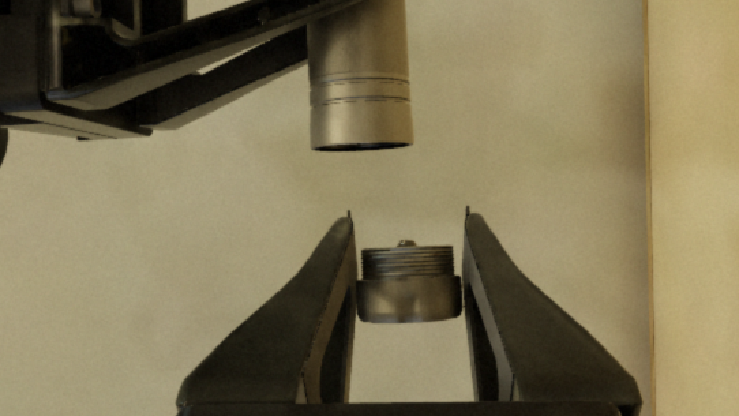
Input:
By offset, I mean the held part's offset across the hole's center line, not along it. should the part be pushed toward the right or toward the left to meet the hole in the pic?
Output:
toward the left

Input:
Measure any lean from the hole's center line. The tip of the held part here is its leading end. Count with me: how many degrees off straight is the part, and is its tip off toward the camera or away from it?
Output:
5 degrees, away from the camera.
